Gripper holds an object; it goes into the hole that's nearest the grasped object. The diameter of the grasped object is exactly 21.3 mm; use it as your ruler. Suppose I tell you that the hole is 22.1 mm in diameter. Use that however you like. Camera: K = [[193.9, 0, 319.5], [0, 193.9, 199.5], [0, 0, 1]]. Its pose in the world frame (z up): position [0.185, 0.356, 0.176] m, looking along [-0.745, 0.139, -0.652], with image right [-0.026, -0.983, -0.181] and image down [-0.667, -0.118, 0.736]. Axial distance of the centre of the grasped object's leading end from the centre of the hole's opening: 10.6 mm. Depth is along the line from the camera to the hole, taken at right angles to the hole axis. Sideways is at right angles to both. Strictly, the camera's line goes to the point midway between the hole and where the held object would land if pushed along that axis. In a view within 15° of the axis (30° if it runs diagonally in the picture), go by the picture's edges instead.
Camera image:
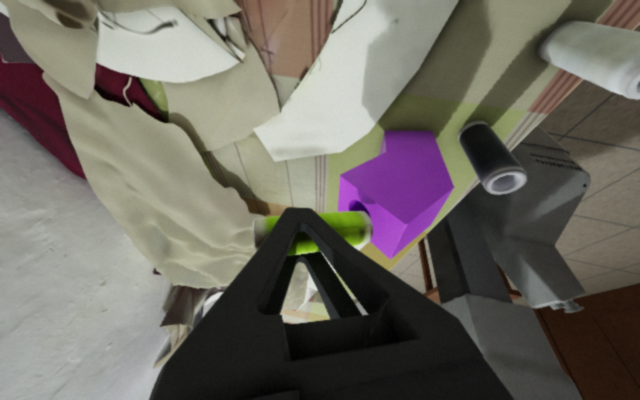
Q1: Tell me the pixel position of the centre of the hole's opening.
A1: (359, 213)
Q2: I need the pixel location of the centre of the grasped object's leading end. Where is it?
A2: (363, 227)
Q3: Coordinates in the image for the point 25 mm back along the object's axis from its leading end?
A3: (327, 231)
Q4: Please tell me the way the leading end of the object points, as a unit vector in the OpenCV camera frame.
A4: [0.93, -0.04, 0.37]
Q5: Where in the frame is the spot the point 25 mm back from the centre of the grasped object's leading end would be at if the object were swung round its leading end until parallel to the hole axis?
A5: (332, 248)
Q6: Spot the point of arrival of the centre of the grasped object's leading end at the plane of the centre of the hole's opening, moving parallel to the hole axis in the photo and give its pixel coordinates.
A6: (375, 219)
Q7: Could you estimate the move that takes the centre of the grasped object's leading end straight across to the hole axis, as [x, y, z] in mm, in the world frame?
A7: [-7.6, 9.8, -8.7]
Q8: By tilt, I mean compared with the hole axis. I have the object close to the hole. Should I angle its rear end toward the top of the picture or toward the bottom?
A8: Bottom
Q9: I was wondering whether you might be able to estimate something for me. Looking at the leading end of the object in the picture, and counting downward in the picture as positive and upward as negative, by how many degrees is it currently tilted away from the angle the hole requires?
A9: +23°
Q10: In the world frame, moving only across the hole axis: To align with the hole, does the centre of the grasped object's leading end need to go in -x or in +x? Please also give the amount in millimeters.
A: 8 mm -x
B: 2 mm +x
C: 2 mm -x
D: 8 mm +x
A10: A
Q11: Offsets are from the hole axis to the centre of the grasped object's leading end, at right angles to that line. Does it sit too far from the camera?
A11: No.
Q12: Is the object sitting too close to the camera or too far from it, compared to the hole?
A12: Too close
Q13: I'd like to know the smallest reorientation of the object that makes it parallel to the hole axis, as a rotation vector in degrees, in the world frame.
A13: [20, -11, 9]
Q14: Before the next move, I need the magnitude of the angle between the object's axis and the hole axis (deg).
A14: 24°
